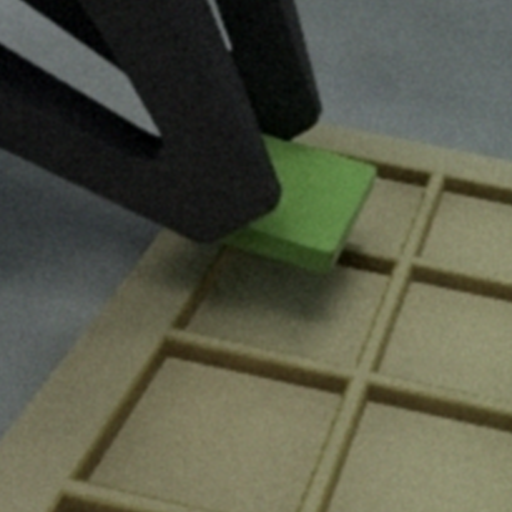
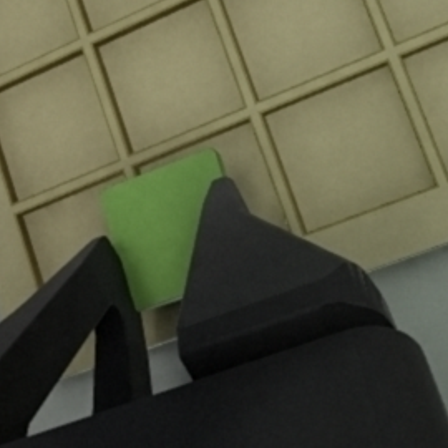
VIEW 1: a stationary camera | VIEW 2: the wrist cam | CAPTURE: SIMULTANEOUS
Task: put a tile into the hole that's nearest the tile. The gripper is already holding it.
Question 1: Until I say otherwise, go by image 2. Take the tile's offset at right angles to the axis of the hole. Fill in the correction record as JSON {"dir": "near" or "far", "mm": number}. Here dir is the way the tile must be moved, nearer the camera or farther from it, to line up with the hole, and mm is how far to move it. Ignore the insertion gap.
{"dir": "near", "mm": 2.0}
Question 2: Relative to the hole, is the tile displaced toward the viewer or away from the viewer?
Away from the viewer
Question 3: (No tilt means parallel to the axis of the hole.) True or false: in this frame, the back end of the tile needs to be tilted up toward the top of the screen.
False
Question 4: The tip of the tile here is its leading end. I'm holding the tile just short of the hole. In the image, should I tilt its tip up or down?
Up
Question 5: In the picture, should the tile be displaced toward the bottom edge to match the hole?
No
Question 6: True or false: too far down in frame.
True
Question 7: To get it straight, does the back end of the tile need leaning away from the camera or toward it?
Toward the camera
